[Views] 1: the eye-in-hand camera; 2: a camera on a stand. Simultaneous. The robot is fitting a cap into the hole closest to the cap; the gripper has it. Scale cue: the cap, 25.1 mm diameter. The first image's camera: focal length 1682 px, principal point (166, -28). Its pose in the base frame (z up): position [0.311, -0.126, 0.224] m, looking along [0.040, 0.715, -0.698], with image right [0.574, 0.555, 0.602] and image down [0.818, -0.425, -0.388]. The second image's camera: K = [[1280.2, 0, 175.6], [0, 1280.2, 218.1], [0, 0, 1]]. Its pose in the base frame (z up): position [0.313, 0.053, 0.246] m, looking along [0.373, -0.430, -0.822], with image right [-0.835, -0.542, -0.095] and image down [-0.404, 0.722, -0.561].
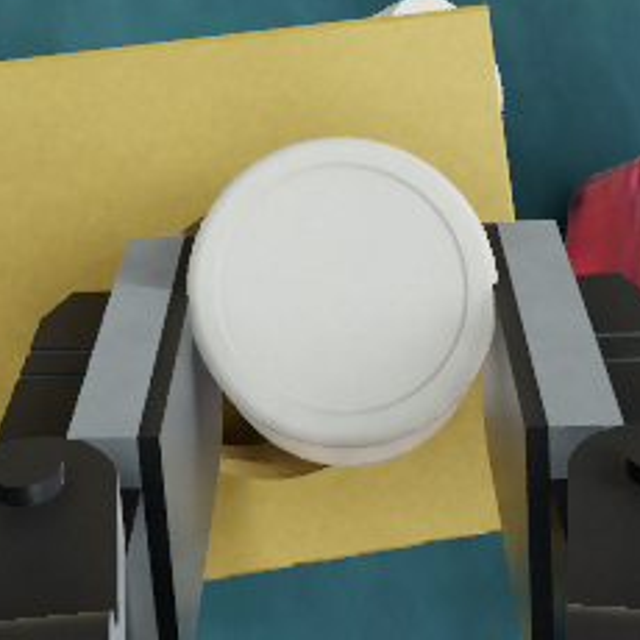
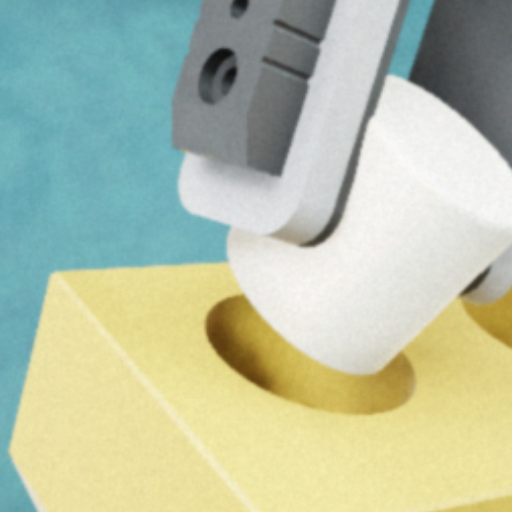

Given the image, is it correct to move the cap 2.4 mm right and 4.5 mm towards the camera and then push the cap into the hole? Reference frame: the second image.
Not yet. That move goes the wrong way. Swing the cap's tail end 22° left and 3° away from the camera, pivoting on its leading end. Shift the cap 2.4 mm right and 4.5 mm away from the camera. Then slide it straight in.
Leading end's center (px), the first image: (344, 329)
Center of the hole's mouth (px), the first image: (274, 336)
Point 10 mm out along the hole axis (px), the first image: (298, 352)
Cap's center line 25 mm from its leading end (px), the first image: (340, 288)
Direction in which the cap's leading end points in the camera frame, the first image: [0.11, 0.33, 0.94]
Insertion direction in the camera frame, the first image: [-0.16, 0.06, 0.99]
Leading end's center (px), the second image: (308, 294)
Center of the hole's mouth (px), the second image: (310, 349)
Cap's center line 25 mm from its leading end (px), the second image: (443, 152)
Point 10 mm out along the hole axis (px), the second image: (333, 282)
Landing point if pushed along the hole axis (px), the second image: (287, 359)
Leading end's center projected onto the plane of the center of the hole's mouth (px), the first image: (319, 315)

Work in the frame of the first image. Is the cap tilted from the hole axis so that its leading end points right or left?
Right

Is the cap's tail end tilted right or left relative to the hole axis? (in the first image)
Left
